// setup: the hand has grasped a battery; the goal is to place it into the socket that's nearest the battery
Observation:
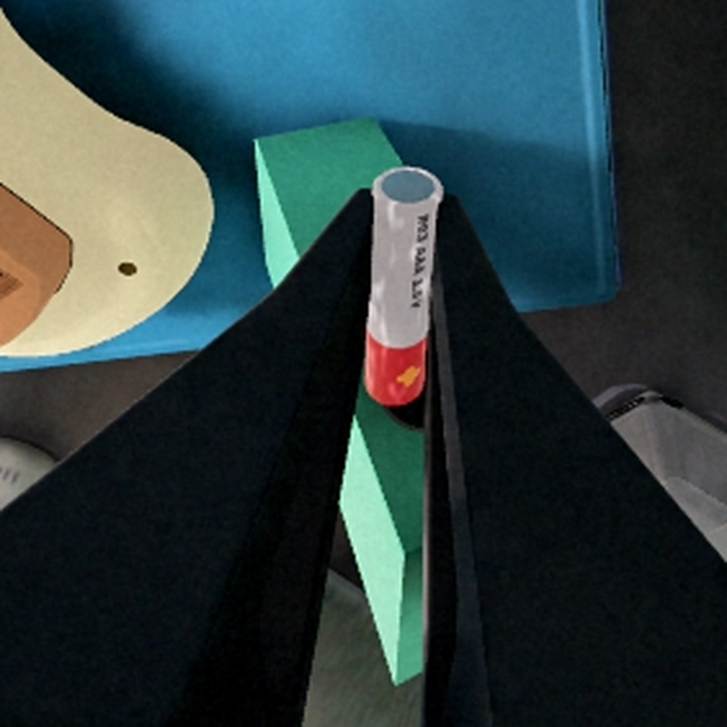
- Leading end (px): (394,385)
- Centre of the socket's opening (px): (424,388)
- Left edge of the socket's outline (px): (383,386)
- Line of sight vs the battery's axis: 38°
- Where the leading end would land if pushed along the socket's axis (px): (394,387)
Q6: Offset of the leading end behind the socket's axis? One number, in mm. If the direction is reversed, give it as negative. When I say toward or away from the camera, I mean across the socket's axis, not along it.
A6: -0.1
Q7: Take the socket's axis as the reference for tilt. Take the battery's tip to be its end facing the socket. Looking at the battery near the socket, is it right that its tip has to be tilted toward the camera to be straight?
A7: No
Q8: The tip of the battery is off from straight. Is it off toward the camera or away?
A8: toward
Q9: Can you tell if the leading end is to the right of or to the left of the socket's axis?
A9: Left
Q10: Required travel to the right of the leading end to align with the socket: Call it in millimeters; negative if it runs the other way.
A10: 5.4
